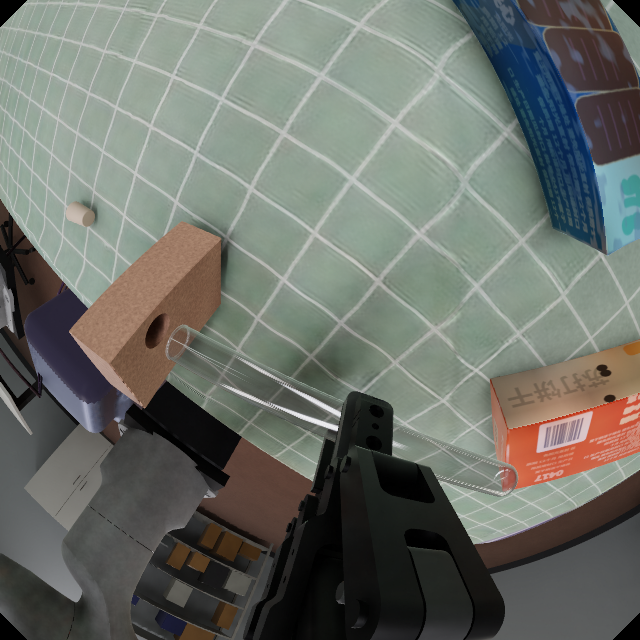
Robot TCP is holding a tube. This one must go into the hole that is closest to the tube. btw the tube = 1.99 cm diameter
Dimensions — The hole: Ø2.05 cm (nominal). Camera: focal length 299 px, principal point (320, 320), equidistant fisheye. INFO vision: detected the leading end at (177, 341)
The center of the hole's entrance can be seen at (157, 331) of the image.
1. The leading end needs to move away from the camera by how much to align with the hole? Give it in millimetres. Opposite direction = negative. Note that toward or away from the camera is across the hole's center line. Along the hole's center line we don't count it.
-1.5
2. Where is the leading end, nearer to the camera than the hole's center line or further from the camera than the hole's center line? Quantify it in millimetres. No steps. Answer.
1.5 mm further
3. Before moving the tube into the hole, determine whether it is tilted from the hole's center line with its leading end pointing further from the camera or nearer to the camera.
Further
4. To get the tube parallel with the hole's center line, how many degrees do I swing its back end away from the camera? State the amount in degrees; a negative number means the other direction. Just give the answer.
4
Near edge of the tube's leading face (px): (169, 337)
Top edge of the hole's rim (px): (167, 314)
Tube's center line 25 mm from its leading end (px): (217, 363)
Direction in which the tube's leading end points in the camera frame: [-0.91, -0.40, 0.08]
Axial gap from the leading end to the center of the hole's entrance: 12.2 mm
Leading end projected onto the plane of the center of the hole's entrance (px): (159, 331)
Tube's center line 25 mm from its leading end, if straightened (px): (217, 364)
